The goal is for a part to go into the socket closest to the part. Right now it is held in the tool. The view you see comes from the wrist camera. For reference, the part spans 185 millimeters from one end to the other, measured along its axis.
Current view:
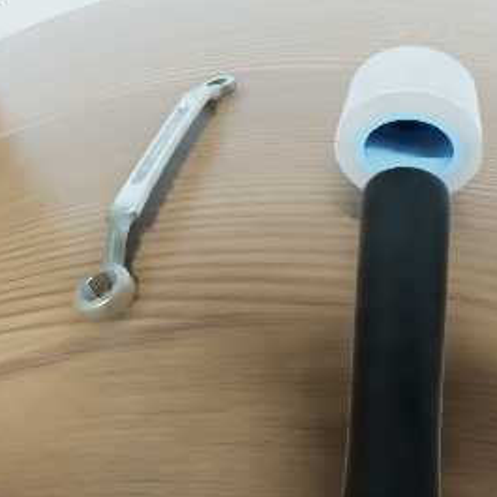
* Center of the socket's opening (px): (408, 150)
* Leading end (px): (407, 186)
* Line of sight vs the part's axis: 39°
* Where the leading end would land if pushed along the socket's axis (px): (409, 153)
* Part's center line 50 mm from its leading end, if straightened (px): (397, 344)

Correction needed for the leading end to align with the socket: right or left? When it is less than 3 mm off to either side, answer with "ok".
ok

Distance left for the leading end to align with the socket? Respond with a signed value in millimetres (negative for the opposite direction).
0.2

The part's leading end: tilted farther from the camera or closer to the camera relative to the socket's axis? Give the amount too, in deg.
Closer, 5°

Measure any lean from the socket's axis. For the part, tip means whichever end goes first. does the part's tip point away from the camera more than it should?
no

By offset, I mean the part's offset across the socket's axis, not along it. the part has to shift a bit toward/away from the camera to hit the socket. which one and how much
toward, 1.1 mm

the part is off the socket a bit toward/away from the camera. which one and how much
away, 1.1 mm
